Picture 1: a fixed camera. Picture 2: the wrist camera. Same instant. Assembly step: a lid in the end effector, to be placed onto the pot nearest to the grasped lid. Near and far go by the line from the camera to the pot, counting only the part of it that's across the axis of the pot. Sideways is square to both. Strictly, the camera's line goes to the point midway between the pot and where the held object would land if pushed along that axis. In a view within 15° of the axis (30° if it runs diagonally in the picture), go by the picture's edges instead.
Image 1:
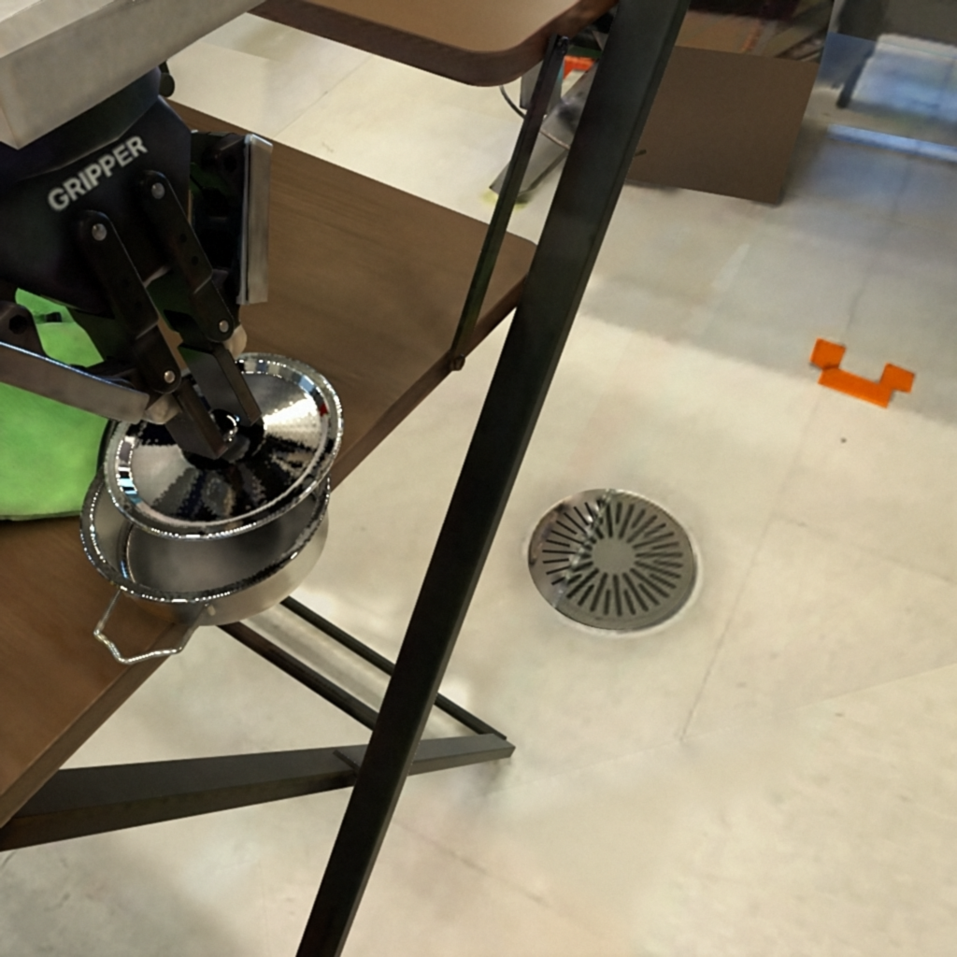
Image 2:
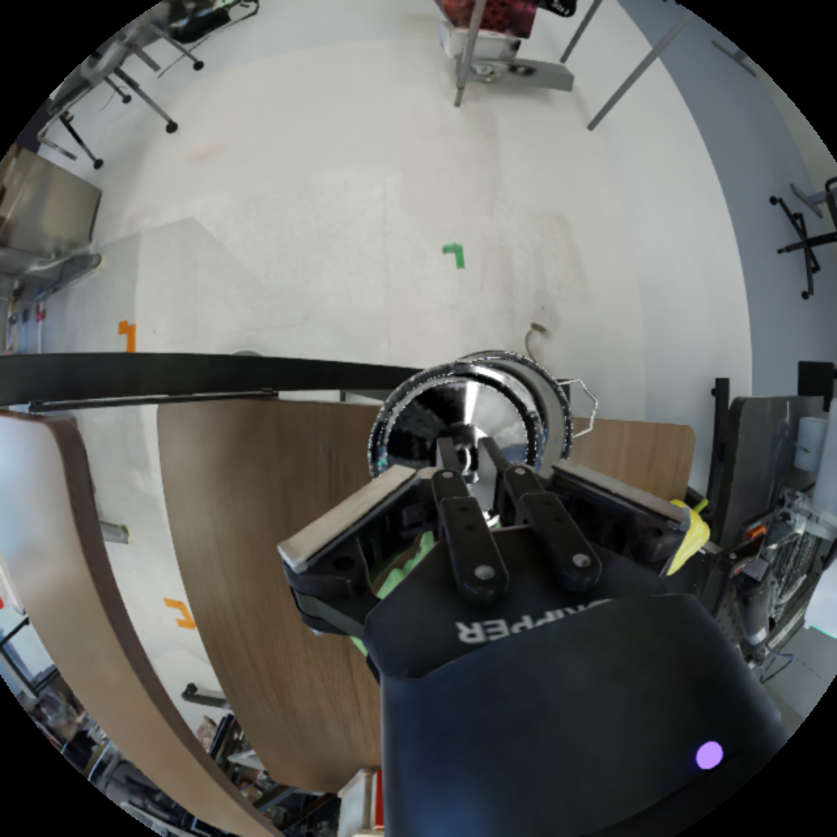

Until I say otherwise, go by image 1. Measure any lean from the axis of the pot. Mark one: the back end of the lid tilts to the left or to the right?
left

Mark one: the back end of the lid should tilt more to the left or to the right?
right

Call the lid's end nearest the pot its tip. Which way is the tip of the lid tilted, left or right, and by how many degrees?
Right, 4 degrees

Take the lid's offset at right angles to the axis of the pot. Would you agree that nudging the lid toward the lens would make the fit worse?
No

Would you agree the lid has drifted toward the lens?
No

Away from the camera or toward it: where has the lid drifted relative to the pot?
Away from it

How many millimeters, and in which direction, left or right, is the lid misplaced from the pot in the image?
14.8 mm, right

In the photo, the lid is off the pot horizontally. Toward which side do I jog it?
The left side
